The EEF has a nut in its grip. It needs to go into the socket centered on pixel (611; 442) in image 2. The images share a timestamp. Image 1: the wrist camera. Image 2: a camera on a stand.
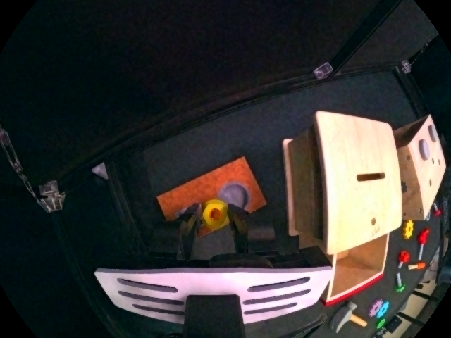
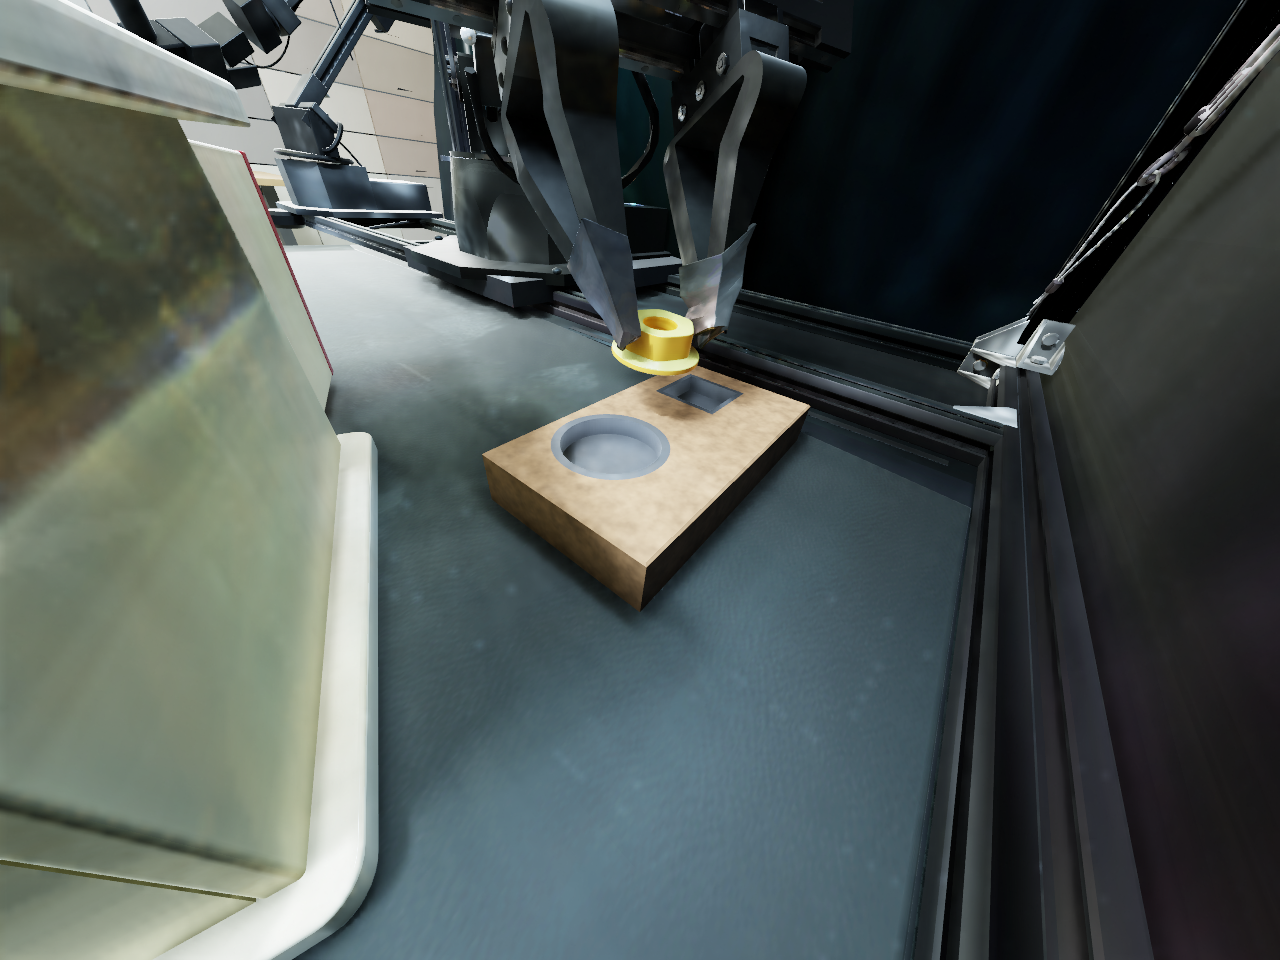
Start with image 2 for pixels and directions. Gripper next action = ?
Swing the nut's rear end 2.8° to the left and 4.9° away from the viewer, pivoting on its leading end. Move the nut 14 mm to the left and 28 mm toward the viewer. Then guide it straight in.
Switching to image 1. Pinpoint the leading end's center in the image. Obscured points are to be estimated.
(215, 214)
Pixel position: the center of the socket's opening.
(234, 198)
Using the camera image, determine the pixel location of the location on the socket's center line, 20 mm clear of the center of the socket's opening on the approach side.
(236, 198)
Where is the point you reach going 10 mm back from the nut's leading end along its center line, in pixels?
(215, 214)
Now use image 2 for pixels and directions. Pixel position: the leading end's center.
(655, 355)
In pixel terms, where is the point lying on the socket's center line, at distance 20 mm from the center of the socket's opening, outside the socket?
(613, 394)
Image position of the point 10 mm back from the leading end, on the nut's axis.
(659, 329)
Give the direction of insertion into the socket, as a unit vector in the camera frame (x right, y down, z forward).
[-0.08, 0.78, 0.62]
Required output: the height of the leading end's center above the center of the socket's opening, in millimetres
25
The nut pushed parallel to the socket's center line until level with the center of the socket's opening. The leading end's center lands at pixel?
(649, 411)
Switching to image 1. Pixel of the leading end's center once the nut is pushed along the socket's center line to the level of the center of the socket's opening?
(214, 212)
